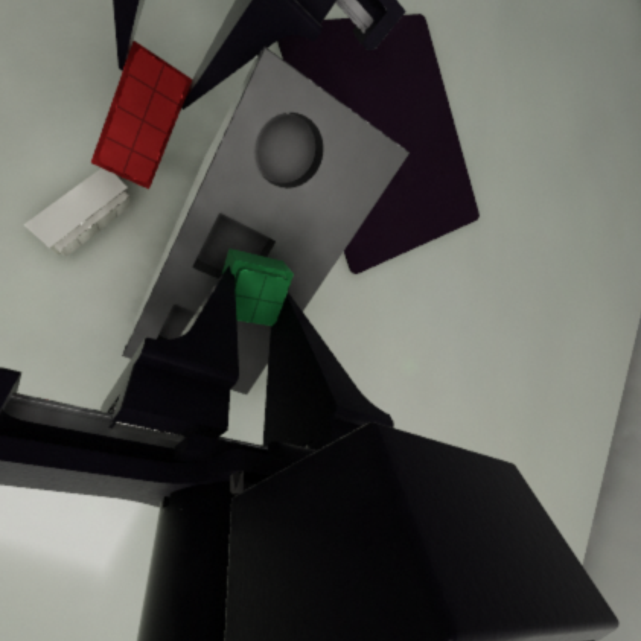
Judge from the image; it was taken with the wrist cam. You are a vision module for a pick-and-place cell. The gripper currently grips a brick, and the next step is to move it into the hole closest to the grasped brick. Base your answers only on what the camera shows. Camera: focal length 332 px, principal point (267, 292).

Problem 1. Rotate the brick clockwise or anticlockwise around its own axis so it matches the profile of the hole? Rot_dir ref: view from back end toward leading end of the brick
clockwise
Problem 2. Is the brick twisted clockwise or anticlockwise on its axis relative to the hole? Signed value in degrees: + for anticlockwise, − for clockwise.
10.9
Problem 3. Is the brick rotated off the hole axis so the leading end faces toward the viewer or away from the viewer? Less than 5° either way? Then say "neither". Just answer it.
neither
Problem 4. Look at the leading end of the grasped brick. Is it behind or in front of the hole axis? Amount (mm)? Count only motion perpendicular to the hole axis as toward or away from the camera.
behind, 15.7 mm
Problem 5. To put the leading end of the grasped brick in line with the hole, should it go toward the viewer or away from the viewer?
toward
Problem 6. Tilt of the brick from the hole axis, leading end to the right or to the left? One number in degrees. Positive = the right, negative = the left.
-6.6
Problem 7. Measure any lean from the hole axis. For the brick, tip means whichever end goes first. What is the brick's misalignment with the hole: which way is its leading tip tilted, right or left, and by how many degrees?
Left, 6.6 degrees
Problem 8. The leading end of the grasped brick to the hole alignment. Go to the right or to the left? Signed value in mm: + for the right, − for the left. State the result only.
-5.1
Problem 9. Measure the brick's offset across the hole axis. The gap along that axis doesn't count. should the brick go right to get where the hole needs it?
no
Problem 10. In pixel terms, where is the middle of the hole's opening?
(234, 254)
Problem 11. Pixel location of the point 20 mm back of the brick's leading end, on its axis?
(256, 296)
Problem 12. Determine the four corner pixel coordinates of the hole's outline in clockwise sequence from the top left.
(219, 212), (276, 241), (247, 291), (192, 267)
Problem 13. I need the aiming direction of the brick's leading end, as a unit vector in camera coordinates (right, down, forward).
[-0.25, -0.40, 0.88]
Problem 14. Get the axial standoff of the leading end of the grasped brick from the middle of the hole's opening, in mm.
3.9 mm
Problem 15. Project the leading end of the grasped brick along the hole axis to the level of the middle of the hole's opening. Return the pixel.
(248, 278)
